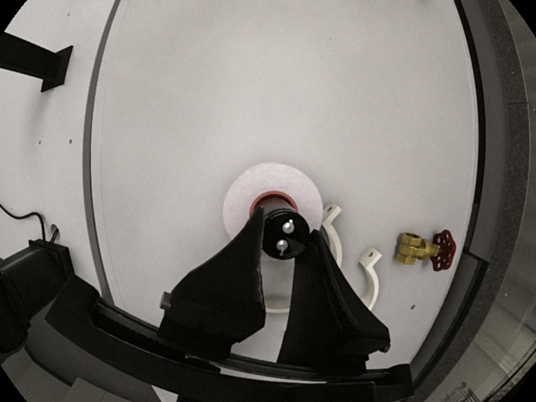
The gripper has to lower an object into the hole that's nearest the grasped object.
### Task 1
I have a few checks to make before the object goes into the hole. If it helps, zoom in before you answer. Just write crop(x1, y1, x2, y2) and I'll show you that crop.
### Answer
crop(210, 160, 310, 260)
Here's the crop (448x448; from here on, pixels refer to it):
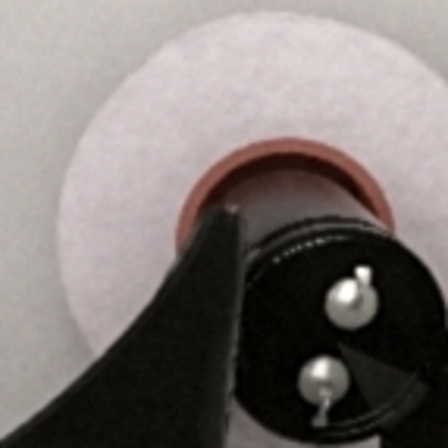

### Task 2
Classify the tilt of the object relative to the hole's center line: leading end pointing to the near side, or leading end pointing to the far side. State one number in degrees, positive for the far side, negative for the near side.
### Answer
0

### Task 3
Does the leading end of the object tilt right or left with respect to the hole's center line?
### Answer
Left

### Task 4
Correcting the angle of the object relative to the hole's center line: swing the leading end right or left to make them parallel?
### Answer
Right

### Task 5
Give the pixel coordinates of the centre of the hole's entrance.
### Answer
[286, 247]

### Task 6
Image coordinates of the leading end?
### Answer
[285, 253]

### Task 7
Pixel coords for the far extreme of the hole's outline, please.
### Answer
[313, 333]

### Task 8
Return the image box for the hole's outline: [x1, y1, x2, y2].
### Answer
[189, 152, 382, 337]

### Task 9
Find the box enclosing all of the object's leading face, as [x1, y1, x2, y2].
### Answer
[199, 168, 370, 334]

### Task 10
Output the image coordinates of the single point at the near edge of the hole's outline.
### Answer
[258, 156]

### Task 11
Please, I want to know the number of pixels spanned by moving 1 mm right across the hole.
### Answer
6.1

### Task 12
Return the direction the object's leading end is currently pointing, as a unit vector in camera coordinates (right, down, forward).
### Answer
[-0.12, -0.17, 0.98]

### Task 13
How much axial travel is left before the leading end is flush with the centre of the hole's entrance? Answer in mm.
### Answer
3.8 mm

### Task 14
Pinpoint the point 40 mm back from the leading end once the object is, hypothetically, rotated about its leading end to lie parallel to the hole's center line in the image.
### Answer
[311, 340]

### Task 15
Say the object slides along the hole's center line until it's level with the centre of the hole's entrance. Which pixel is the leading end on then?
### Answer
[283, 247]

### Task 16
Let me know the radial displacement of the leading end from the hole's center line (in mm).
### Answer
0.5 mm
